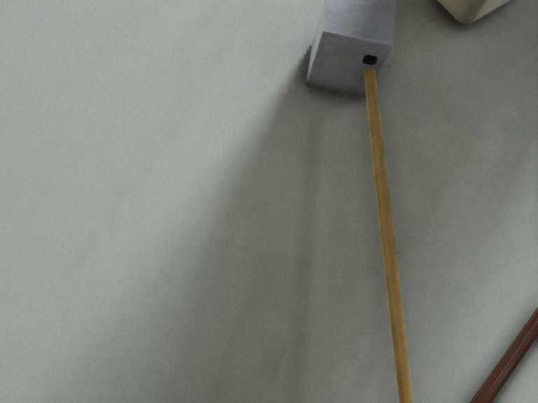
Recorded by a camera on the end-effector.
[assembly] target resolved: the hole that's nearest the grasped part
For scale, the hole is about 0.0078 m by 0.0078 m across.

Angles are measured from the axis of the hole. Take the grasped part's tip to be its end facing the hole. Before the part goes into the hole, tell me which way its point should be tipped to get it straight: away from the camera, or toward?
Toward
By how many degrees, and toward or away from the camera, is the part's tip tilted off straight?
4 degrees, away from the camera.
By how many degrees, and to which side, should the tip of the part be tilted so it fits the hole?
9° to the right
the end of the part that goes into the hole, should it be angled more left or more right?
right
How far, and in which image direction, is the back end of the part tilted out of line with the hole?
9° to the right
